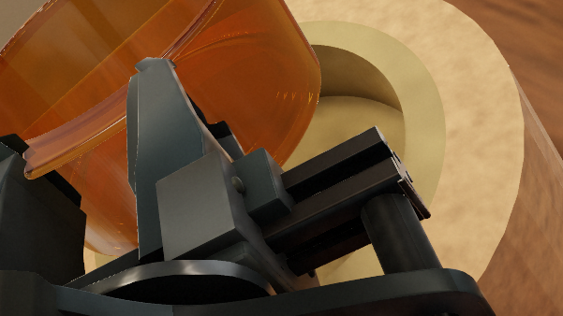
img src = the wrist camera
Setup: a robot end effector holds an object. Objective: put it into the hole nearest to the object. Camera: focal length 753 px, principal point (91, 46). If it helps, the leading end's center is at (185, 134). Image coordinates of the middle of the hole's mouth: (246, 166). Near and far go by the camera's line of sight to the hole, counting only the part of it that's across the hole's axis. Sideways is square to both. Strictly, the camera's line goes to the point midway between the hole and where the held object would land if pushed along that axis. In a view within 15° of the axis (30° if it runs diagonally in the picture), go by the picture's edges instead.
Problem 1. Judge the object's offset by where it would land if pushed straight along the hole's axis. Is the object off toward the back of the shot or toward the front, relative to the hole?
Toward the back
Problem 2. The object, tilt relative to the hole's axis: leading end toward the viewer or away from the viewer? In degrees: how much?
toward, 7 degrees
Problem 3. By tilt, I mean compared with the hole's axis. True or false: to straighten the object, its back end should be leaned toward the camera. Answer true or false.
true
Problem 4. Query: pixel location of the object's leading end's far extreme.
(141, 87)
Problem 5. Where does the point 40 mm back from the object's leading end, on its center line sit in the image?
(94, 24)
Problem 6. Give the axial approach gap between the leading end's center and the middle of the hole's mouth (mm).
14.5 mm
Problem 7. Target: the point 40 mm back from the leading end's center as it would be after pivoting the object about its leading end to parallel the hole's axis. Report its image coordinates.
(92, 37)
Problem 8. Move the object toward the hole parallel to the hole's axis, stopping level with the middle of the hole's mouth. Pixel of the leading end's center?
(215, 165)
